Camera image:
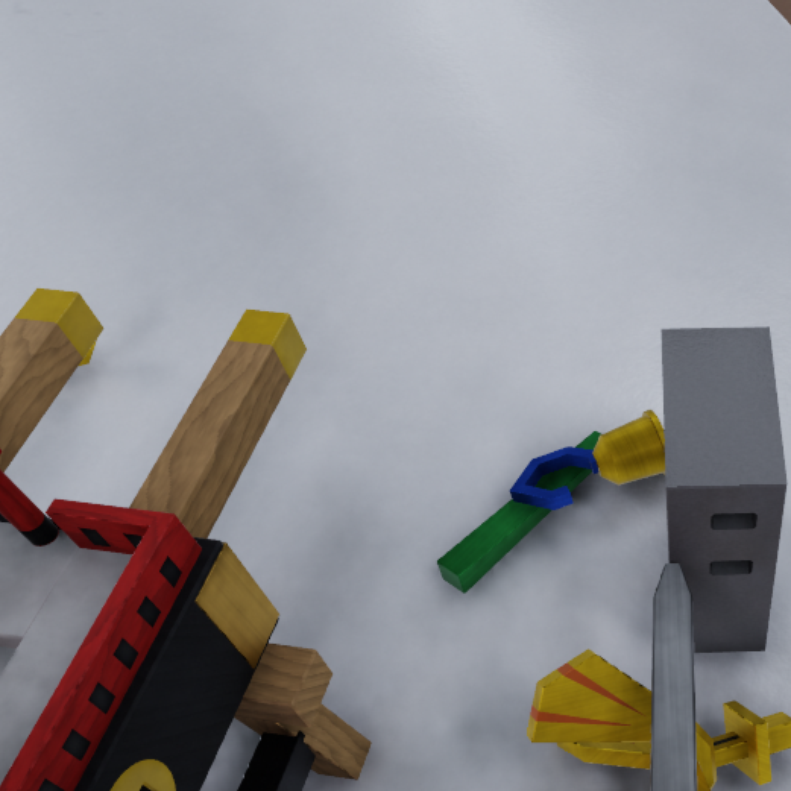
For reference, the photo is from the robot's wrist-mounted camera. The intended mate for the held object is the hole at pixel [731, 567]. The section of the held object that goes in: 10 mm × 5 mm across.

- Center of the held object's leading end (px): (673,568)
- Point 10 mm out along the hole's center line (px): (733,599)
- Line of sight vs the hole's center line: 54.3 degrees
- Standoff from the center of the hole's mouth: 1.2 mm
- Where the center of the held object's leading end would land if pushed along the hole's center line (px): (672,564)

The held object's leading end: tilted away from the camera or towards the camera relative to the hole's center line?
Away

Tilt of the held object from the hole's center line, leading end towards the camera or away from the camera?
Away

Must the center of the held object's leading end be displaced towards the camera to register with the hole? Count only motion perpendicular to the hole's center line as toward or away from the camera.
No
